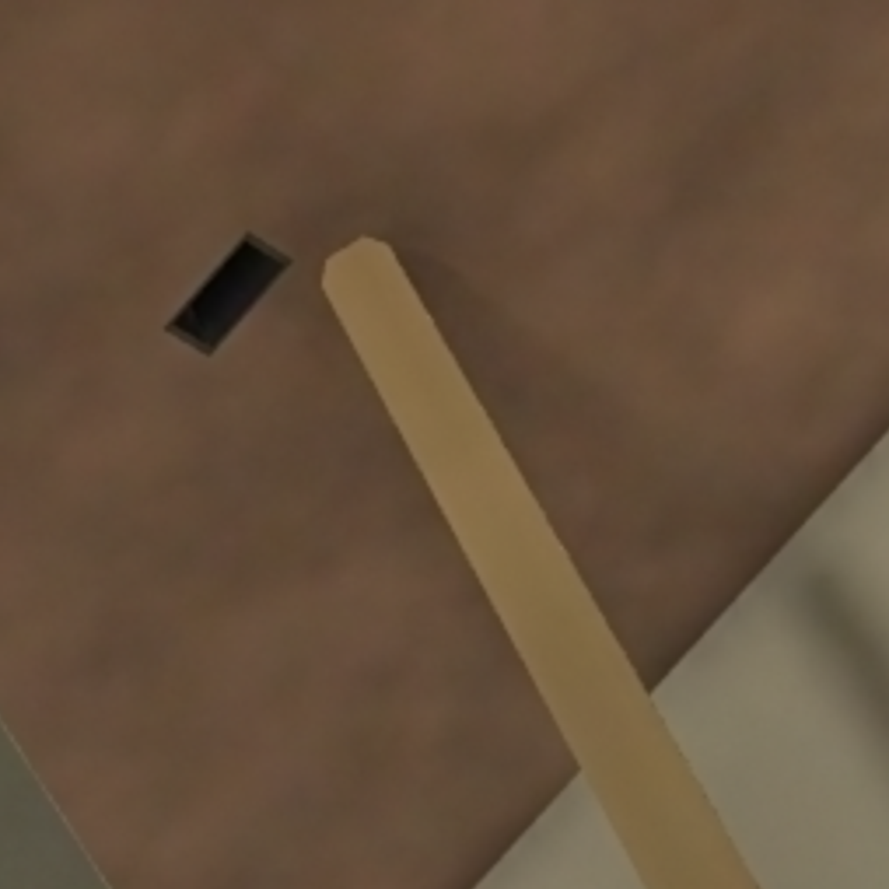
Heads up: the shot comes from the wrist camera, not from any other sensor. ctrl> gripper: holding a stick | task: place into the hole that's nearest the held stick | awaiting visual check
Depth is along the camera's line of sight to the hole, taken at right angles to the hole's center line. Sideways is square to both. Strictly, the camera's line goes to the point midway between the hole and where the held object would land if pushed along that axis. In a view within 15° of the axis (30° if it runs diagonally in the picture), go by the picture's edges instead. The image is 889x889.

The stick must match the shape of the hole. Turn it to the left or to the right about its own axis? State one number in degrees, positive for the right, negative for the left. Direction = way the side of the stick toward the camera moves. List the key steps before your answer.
Across its leading end, its midline runs from (320, 271) to (377, 236)
Matched to the hole, that would run from (327, 277) to (370, 229)
So it's rolled about 20° to the right
=> -20
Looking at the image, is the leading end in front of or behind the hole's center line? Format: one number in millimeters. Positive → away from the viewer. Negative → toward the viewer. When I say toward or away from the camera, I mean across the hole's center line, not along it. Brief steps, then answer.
Leading end at (349, 253), hole at (228, 294)
Gap along the axis ≈ 5.1 mm
Pushed straight in, it lands at (327, 217)
Its miss has a component of 18.4 px toward the viewer
Scale that way ≈ 11.14 px/mm
Offset = 18.4 / 11.14 = 1.7 mm
=> -1.7
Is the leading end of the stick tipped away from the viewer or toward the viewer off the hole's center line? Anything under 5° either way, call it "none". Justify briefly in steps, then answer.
Leading end at (349, 253)
50 mm back along its center line: (608, 718)
If it were straight, that would be at (608, 694)
The difference has a component of 20.6 px away from the viewer
At about 12.32 px/mm, that's 20.6 / 12.32 = 1.7 mm
Its back end leans asin(1.7 / 50) = 2° that way, so its leading end points toward the viewer
=> none
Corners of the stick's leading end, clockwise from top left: (316, 265), (373, 230), (381, 242), (324, 277)
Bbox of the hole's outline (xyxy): [171, 240, 284, 348]
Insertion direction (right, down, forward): [-0.32, -0.40, 0.86]
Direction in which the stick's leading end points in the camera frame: [-0.32, -0.44, 0.84]
